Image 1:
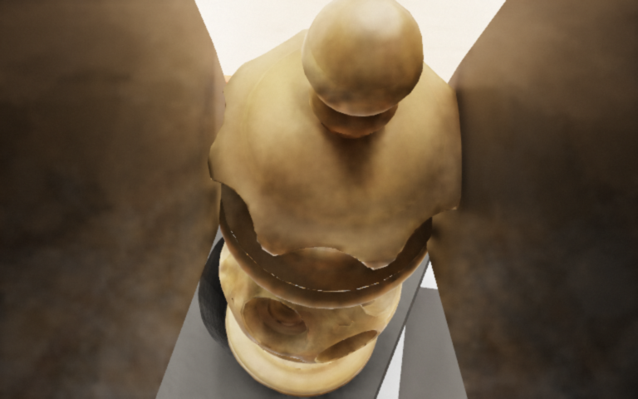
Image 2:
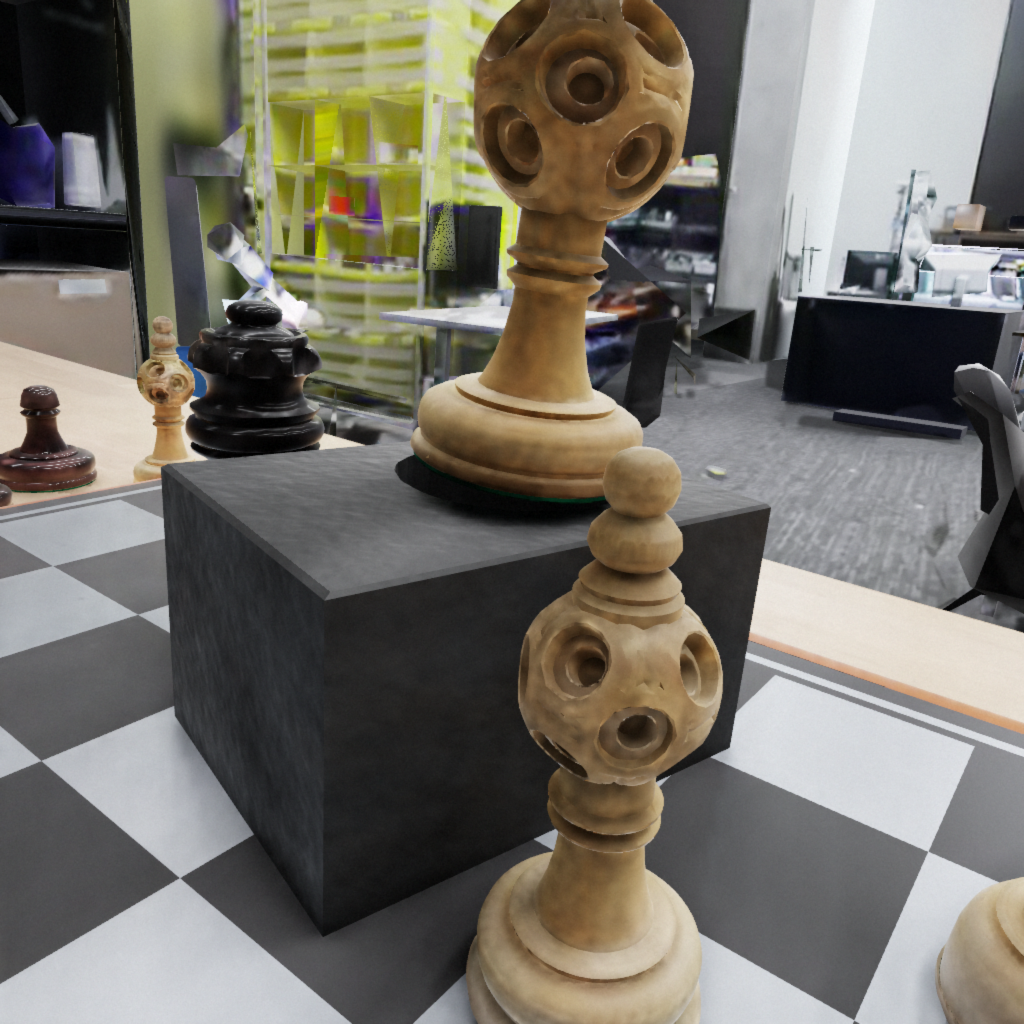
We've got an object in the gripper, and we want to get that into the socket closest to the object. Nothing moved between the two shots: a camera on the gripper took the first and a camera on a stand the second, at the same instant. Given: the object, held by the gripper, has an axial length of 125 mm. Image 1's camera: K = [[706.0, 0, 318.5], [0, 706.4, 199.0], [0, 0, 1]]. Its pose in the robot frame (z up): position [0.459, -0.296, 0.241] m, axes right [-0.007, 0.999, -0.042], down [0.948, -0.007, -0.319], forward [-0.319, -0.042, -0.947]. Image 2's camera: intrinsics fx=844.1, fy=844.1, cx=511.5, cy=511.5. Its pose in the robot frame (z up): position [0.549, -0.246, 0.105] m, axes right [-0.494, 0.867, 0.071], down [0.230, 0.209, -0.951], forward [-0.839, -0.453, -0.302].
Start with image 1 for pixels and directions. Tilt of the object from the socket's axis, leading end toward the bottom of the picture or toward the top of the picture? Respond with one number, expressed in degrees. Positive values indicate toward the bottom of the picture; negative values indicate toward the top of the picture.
+1

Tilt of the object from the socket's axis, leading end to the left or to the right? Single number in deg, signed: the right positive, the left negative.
-5

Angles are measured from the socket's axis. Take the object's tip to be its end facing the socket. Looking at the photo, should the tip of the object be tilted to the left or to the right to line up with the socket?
To the right.

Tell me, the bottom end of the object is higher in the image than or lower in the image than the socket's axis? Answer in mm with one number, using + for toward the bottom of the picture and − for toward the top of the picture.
+8.3
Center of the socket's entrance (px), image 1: (279, 287)
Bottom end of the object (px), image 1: (302, 317)
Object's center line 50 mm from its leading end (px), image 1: (308, 268)
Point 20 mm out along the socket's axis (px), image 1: (270, 270)
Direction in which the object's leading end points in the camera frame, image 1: [-0.04, 0.33, 0.94]
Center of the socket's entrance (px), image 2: (512, 474)
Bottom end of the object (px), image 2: (523, 464)
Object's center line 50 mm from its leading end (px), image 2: (577, 129)
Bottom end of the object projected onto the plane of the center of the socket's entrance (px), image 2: (521, 491)
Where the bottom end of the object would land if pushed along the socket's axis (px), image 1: (303, 320)

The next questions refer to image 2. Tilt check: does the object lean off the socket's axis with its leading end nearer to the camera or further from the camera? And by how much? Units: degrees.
Further, 2 degrees
